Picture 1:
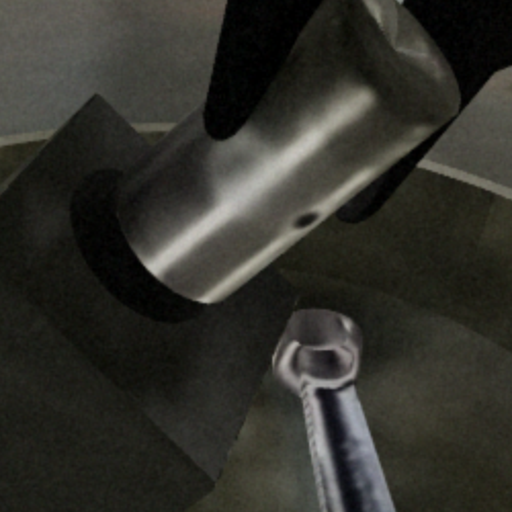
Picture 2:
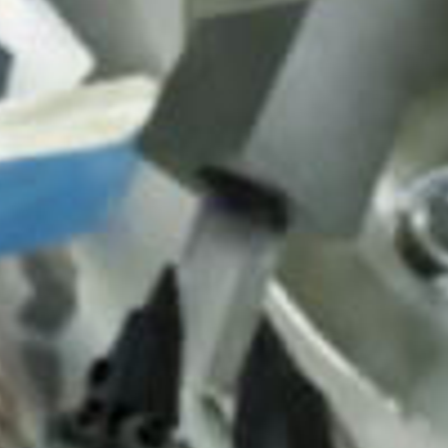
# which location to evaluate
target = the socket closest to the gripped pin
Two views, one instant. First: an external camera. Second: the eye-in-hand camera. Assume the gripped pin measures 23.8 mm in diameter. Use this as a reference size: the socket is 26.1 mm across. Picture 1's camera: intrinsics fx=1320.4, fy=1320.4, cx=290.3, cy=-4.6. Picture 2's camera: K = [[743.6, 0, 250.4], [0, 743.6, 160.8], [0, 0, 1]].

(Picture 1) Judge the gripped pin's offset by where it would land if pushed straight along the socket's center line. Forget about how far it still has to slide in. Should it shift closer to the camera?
Yes
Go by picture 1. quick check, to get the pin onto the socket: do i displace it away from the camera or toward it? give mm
toward the camera, 3 mm
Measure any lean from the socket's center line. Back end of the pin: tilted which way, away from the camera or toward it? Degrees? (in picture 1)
Away from the camera, 5°
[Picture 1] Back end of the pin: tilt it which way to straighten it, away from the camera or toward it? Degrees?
Toward the camera, 5°
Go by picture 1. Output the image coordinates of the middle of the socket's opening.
[143, 243]
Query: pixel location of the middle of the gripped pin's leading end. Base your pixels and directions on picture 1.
[172, 236]
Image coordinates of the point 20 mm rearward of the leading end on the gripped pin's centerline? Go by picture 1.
[266, 157]
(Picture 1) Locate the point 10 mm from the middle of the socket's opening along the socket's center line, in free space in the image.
[186, 206]
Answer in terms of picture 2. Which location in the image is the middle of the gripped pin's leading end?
[247, 206]
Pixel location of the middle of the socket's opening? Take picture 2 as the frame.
[240, 191]
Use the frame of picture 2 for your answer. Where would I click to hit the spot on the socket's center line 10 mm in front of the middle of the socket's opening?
[225, 225]
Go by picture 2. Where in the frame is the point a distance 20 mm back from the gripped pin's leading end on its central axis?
[221, 277]
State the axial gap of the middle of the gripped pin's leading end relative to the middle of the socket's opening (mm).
3
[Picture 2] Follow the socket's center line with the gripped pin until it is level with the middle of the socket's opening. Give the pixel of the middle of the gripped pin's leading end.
[252, 196]
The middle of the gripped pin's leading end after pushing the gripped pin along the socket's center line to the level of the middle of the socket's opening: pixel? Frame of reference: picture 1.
[160, 246]
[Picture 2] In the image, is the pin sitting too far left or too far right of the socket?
Right
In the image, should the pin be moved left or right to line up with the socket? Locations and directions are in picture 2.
Left
